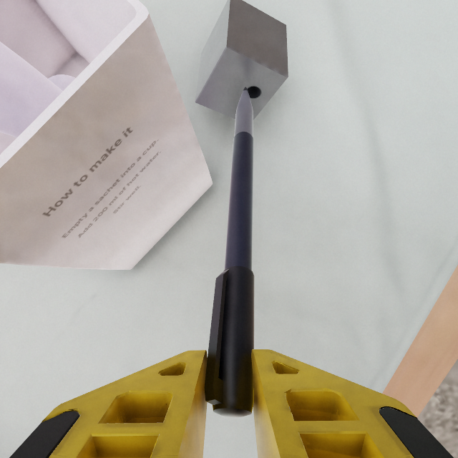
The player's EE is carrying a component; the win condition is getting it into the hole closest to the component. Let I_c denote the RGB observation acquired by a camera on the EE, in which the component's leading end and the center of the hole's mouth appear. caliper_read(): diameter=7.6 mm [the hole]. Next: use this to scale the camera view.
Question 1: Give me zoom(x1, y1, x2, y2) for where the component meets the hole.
zoom(210, 50, 310, 150)
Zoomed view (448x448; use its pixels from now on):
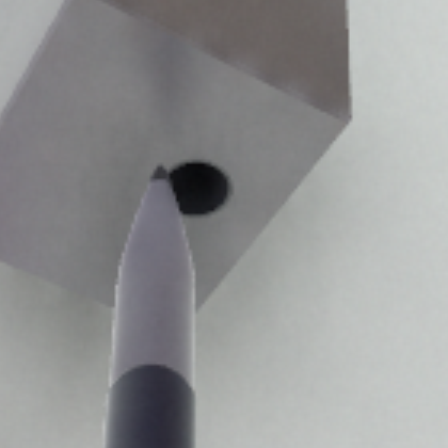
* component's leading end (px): (160, 167)
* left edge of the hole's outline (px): (162, 188)
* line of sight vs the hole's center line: 41.9 degrees
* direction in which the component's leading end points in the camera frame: [0.05, -0.79, 0.61]
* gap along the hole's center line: 3 mm
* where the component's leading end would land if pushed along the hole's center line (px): (161, 149)
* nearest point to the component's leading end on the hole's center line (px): (195, 207)

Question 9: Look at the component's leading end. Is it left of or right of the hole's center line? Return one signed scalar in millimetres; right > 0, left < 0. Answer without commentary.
-4

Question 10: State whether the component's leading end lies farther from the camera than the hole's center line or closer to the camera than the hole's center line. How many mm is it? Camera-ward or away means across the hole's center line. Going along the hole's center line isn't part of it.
6 mm closer

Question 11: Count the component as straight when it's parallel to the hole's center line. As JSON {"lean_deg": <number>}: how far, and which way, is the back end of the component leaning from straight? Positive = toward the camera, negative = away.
{"lean_deg": 11.0}
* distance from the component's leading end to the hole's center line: 7 mm
